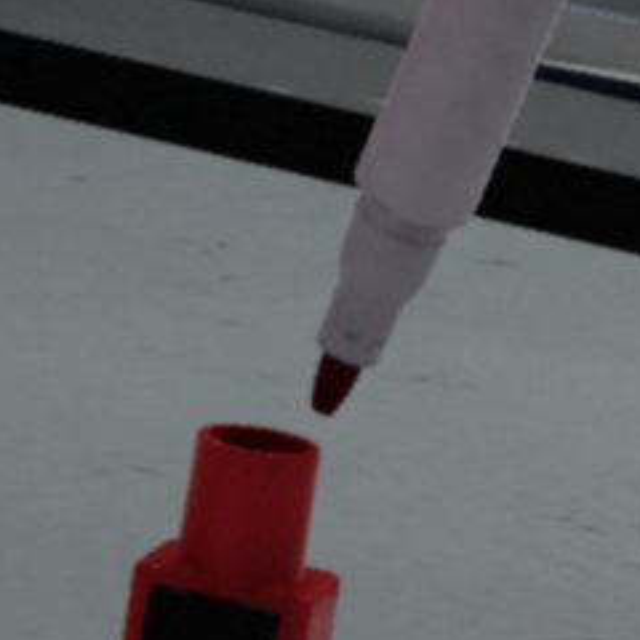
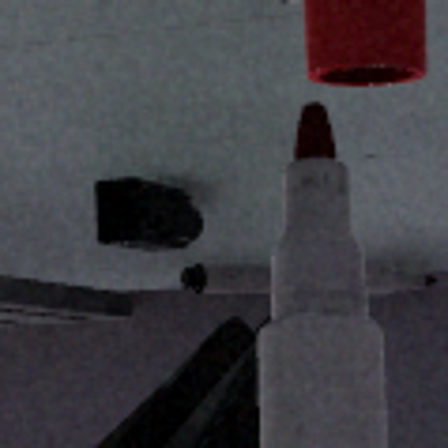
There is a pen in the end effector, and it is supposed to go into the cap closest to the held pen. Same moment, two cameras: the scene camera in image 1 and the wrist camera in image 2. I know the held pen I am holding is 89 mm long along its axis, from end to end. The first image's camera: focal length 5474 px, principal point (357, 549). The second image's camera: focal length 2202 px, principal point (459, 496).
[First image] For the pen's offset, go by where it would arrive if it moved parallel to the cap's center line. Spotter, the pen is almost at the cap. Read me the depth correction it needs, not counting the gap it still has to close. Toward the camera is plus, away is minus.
+1.8 mm

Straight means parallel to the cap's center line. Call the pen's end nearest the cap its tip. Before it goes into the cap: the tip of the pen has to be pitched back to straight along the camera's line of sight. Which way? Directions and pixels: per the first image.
Toward the lens

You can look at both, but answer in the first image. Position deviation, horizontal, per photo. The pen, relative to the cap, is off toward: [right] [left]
Right

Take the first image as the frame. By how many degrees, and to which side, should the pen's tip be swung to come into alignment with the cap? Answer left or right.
13 degrees, right

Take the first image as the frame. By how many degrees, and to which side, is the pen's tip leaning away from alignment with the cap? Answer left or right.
13 degrees, left
